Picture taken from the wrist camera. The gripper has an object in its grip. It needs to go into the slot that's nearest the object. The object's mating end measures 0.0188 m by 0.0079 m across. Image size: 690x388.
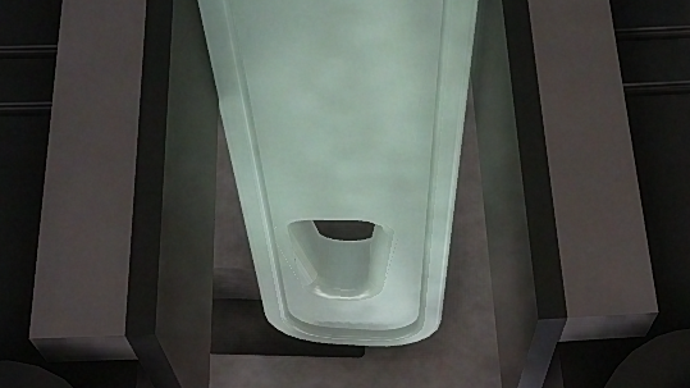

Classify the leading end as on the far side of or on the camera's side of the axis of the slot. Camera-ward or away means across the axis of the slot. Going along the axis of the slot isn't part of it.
camera's side

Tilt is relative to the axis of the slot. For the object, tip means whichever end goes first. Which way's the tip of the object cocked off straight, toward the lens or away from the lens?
Toward

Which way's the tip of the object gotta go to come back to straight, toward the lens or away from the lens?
Away

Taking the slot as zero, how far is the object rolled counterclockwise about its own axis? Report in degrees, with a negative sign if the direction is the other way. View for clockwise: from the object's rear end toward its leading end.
-1

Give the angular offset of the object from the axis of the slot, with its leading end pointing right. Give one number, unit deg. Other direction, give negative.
-1

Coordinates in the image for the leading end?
(355, 313)

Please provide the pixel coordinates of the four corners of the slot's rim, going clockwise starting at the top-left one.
(182, 266), (367, 272), (365, 358), (173, 353)

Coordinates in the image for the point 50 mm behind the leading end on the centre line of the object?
(359, 57)

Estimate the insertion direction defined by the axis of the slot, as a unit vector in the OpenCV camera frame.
[-0.07, 0.39, 0.92]

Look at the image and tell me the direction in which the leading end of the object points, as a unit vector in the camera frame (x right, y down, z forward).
[-0.07, 0.50, 0.86]

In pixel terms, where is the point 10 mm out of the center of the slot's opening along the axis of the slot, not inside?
(267, 284)

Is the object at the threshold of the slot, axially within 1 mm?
yes

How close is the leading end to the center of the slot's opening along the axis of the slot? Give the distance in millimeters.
0 mm

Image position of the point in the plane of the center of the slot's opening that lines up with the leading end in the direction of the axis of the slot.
(355, 315)

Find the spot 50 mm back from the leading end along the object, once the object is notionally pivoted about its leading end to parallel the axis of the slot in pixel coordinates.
(358, 124)

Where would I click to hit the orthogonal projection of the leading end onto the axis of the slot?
(272, 310)

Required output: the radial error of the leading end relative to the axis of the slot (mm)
9 mm
